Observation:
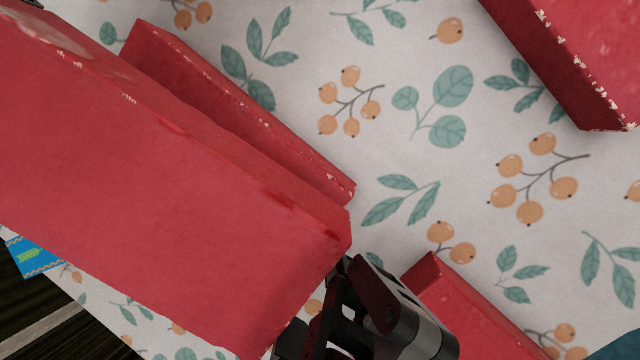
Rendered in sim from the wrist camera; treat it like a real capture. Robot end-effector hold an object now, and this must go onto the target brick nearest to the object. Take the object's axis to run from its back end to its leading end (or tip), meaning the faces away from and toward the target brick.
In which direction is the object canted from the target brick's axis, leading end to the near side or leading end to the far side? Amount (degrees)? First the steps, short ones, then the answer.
If it were straight, the object would be seen about 41° from end-on
It's seen about 35° from end-on
Its back end leans 41 - 35 = 6° to the near side, so its leading end points to the far side
Answer: far side, 6°
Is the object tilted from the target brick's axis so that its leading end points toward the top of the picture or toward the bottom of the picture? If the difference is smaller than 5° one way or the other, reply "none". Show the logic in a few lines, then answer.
Leading end at [173, 182]
30 mm back along its center line: [147, 196]
If it were straight, that would be at [140, 191]
The difference has a component of 5.7 px toward the bottom of the picture
At about 1.6 px/mm, that's 5.7 / 1.6 = 3.6 mm
Its back end leans asin(3.6 / 30) = 7° that way, so its leading end points toward the top of the picture
Answer: up
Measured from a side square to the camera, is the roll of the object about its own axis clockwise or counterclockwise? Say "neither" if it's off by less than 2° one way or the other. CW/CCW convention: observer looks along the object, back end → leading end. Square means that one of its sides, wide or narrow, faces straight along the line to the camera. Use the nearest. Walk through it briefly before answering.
Across its leading end, its midline runs from [22, 87] to [307, 267]
Square to the camera, that would run from [72, 21] to [252, 306]
So it's rolled about 30° counterclockwise
Answer: counterclockwise
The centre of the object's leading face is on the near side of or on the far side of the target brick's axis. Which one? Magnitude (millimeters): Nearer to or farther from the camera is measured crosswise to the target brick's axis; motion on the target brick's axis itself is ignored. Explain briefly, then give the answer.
Leading end at [173, 182], target brick at [208, 157]
Gap along the axis ≈ 43.9 mm
Pushed straight on, it lands at [208, 173]
Its miss has a component of 3.7 px to the far side
Scale that way ≈ 1.0 px/mm
Offset = 3.7 / 1.0 = 3.7 mm
Answer: far side, 3.7 mm
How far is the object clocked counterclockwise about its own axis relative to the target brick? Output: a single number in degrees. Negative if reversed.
3
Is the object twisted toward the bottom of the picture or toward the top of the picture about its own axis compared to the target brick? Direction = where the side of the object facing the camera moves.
up
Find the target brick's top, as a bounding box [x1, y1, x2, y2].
[83, 14, 354, 287]
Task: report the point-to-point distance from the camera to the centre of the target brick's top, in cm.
26.3 cm
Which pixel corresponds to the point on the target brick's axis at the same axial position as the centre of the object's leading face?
[172, 163]
